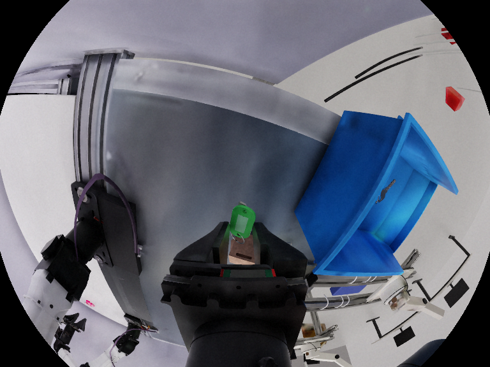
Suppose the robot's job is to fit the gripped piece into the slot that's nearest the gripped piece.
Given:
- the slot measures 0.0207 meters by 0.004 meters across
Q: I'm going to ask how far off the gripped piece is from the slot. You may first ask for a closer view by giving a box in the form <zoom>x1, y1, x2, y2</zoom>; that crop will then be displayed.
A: <zoom>190, 190, 290, 290</zoom>
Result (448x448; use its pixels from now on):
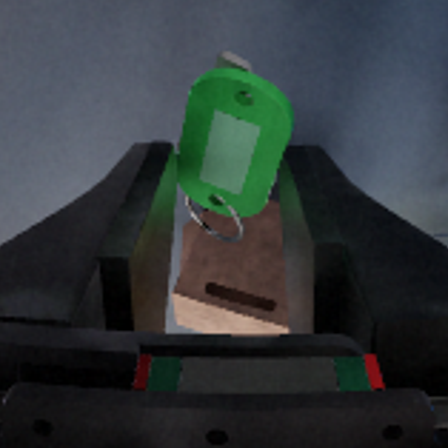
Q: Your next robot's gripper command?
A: Swing the gripped piece's rear end 7 degrees left, pivoting on its leading end. Twist it 20 degrees counterclockwise, as seen from its rear end. Move the gripped piece 7.7 mm right and 4.6 mm towards the camera. Then guide it straight in.
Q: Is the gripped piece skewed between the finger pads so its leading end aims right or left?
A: left
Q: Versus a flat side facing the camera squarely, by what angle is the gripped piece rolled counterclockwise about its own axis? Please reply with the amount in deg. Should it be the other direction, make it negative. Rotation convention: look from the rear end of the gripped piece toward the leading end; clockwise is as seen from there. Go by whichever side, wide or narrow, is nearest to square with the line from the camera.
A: -29
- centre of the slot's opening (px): (239, 297)
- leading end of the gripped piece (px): (209, 231)
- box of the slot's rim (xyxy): [205, 282, 275, 311]
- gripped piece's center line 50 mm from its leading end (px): (235, 110)
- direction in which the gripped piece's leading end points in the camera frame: [-0.14, 0.74, 0.65]
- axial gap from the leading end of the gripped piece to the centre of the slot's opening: 31.6 mm
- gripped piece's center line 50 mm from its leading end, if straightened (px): (203, 113)
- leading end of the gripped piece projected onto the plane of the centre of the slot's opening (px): (212, 283)
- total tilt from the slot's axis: 7 degrees
